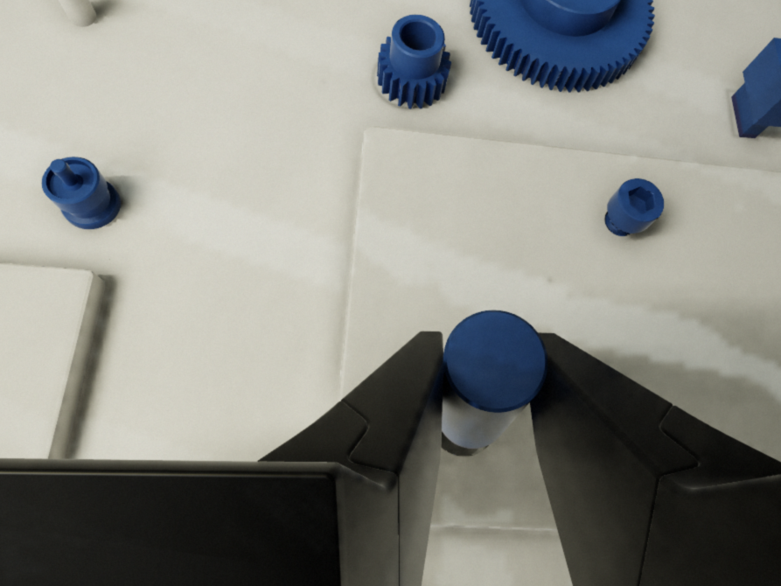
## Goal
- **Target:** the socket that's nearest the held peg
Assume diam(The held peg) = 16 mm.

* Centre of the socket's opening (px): [463, 420]
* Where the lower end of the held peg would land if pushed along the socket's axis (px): [462, 419]
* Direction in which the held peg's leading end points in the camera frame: [-0.03, 0.37, 0.93]
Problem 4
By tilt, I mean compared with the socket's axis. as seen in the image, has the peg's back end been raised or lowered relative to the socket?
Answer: it's been raised.
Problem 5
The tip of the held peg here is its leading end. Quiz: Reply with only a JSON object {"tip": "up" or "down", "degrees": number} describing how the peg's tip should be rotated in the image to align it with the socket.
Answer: {"tip": "up", "degrees": 2}
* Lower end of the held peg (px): [472, 412]
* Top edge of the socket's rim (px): [463, 385]
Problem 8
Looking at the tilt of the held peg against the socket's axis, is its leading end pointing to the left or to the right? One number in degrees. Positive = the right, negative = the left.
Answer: 6
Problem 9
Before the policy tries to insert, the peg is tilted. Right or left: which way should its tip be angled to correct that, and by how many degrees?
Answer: Left, 6 degrees
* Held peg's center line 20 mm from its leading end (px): [479, 395]
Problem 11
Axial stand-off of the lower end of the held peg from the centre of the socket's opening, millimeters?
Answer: Unclear when looking along the axis: roughly 0 to 17 mm. A look from the side would help.
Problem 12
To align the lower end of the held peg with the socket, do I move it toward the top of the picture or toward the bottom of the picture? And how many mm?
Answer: 0 mm
